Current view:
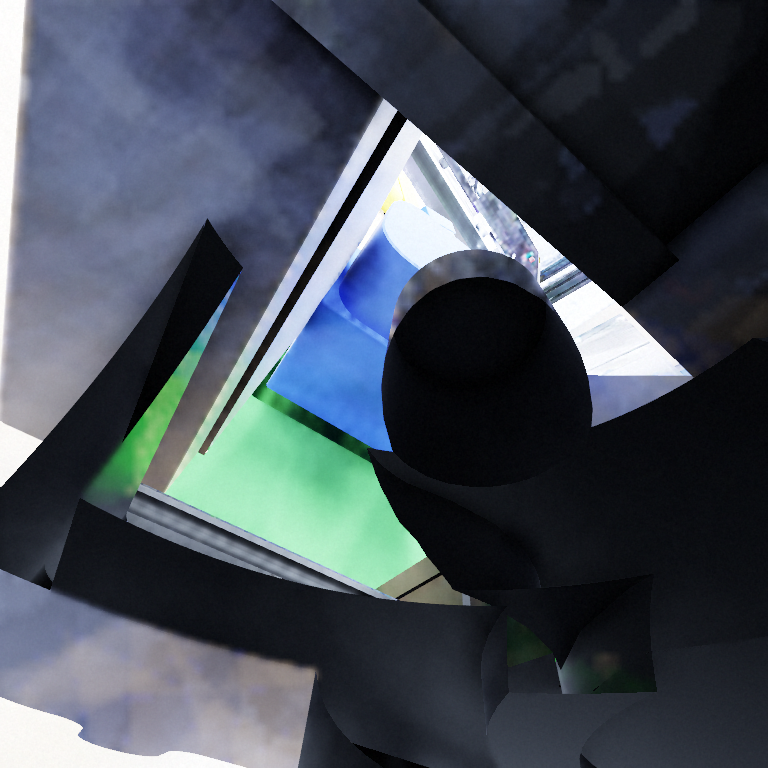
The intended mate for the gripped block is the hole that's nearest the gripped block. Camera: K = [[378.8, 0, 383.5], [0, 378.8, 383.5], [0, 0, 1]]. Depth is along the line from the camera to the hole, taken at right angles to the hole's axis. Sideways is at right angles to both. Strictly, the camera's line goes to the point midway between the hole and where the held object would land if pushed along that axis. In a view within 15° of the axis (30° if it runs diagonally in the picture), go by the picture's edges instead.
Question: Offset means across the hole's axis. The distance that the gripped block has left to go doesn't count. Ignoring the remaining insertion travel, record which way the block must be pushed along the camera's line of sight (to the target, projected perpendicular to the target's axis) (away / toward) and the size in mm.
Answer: Toward, 1.8 mm
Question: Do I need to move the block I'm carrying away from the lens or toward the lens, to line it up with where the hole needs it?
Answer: I need to move it toward the lens.
